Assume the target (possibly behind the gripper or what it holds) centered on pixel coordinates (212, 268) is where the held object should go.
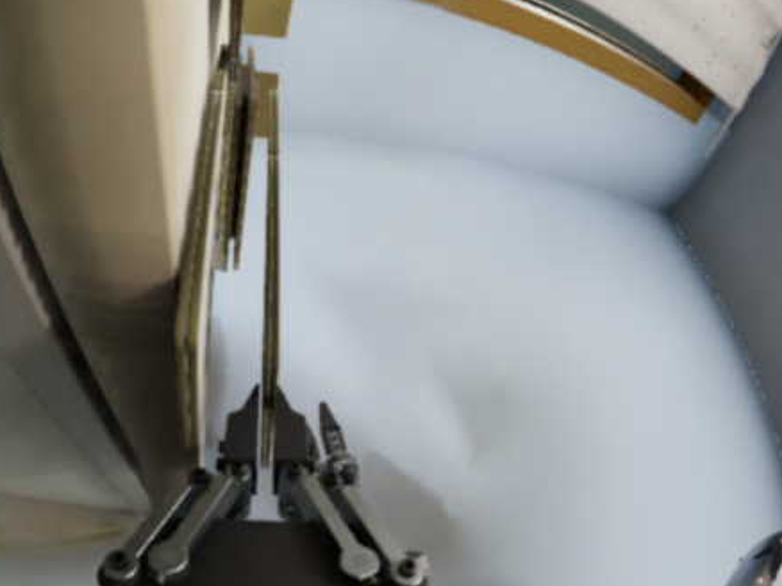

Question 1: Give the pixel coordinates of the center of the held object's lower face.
[264, 283]
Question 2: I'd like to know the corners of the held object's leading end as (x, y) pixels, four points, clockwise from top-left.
[268, 90], [265, 251], [259, 469], [261, 363]
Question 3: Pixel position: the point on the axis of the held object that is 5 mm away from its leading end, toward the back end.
[271, 283]
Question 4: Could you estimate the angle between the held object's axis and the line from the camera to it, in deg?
90
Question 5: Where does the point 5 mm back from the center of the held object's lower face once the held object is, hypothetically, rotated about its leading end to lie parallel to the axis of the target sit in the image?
[271, 283]
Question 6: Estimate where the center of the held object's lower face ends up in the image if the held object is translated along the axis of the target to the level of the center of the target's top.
[211, 280]
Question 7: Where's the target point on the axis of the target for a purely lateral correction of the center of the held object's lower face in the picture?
[267, 271]
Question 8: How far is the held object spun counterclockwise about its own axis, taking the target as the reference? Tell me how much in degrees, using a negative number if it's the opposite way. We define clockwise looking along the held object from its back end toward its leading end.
7
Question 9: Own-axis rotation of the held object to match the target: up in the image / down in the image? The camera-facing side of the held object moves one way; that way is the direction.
Up
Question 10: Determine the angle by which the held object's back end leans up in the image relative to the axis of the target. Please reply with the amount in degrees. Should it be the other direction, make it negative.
2
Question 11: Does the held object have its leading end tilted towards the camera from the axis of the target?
No
